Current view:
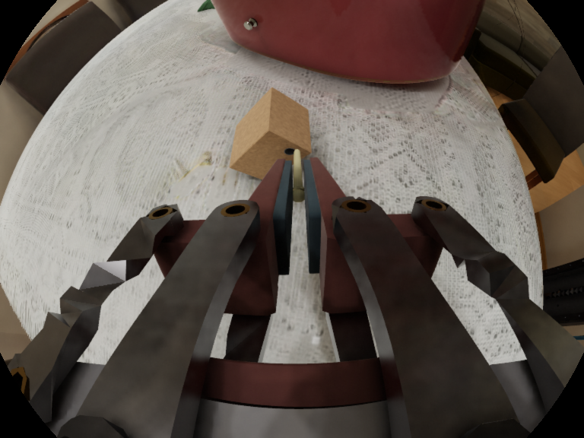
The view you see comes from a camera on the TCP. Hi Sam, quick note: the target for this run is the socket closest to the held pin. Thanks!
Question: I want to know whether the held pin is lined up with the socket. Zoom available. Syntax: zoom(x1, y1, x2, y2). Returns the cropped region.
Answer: zoom(240, 100, 340, 200)
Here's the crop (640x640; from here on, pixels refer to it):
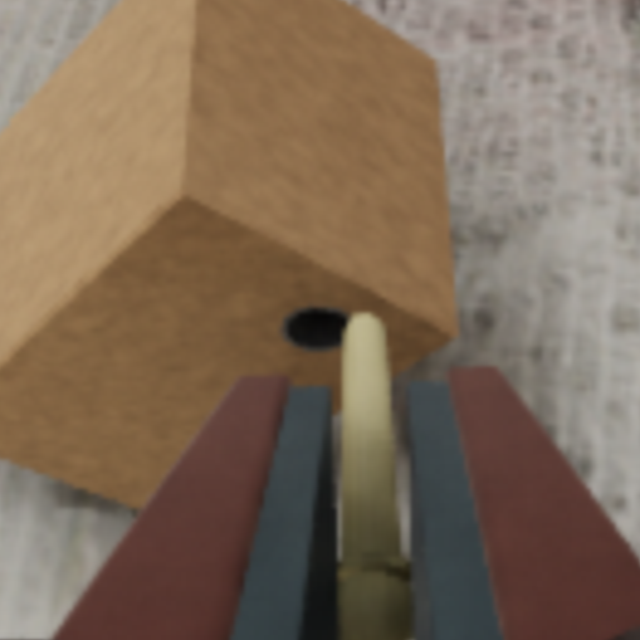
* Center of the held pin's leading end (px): (364, 320)
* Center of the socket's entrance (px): (318, 329)
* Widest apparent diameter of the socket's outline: 64 px
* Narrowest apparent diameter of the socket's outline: 38 px
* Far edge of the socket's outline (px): (319, 348)
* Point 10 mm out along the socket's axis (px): (319, 419)
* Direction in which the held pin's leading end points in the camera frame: [-0.02, -0.97, 0.23]
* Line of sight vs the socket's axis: 53 deg

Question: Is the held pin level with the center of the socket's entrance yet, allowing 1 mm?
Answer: No
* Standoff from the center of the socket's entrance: 4 mm
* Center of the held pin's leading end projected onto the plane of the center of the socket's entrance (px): (363, 286)
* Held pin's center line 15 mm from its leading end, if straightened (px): (368, 467)

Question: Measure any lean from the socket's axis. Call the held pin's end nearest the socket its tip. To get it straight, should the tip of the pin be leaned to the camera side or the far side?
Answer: Lean it 7° to the far side.

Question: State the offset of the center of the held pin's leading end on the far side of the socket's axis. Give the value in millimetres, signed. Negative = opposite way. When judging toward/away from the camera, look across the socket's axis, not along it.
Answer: -6

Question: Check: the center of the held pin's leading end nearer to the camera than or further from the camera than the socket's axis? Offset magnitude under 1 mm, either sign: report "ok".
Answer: Nearer
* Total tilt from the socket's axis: 7 deg
